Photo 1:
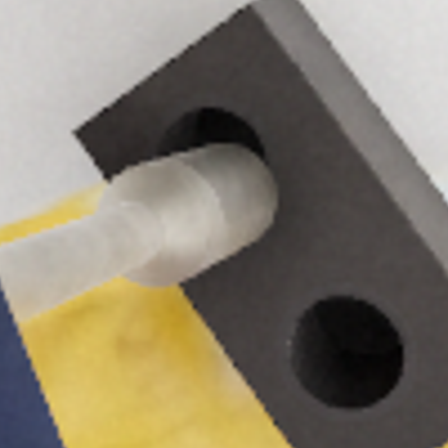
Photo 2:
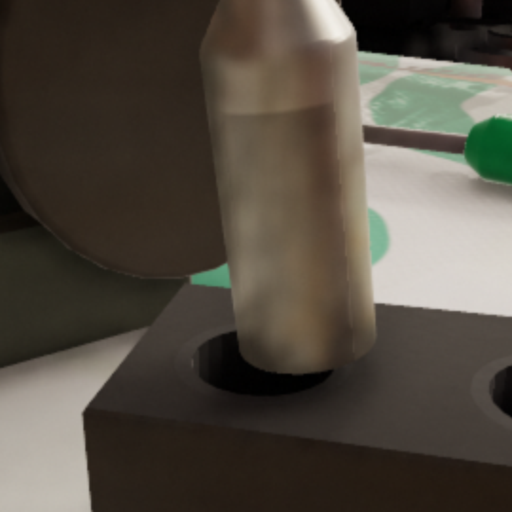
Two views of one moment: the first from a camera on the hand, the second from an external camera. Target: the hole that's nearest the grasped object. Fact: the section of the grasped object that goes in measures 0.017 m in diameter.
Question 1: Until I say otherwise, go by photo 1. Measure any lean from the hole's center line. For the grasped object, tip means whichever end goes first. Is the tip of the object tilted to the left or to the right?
The tip is tilted to the right.
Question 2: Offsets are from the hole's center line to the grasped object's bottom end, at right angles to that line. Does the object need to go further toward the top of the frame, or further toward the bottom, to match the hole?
Further toward the top
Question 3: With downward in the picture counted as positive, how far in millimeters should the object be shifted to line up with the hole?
-4 mm
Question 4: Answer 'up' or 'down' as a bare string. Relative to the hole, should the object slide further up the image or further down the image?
up
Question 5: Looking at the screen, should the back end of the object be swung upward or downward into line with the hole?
downward
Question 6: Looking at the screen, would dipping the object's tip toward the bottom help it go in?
No
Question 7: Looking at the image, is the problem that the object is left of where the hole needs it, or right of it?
It's right of it.
